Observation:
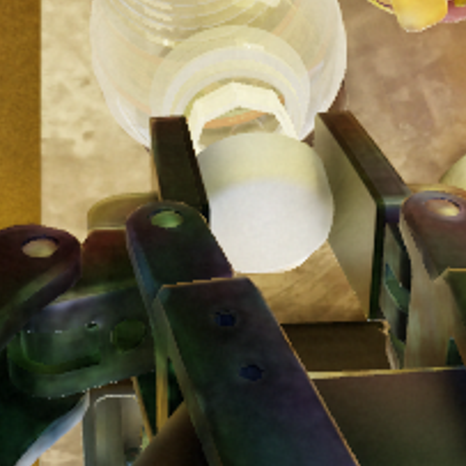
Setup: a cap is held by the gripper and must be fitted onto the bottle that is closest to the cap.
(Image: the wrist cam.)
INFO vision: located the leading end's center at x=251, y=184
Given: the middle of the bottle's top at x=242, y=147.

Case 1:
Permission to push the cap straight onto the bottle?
No. Swing the cap's back end 10° closer to the camera, pivoting on its leading end. Then slide it straight on.
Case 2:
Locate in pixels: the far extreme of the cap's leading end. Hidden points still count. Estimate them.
x=263, y=232
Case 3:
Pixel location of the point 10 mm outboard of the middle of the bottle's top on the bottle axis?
x=249, y=176
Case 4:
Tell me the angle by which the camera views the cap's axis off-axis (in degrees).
47
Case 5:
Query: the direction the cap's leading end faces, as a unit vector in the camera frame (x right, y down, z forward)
[-0.02, -0.60, 0.80]
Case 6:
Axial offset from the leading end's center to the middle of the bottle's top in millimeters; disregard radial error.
13.0 mm
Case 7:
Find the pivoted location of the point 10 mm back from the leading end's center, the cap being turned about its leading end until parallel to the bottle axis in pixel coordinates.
x=259, y=217
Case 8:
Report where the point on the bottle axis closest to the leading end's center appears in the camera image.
x=251, y=185
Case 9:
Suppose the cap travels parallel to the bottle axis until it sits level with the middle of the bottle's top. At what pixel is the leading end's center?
x=242, y=147
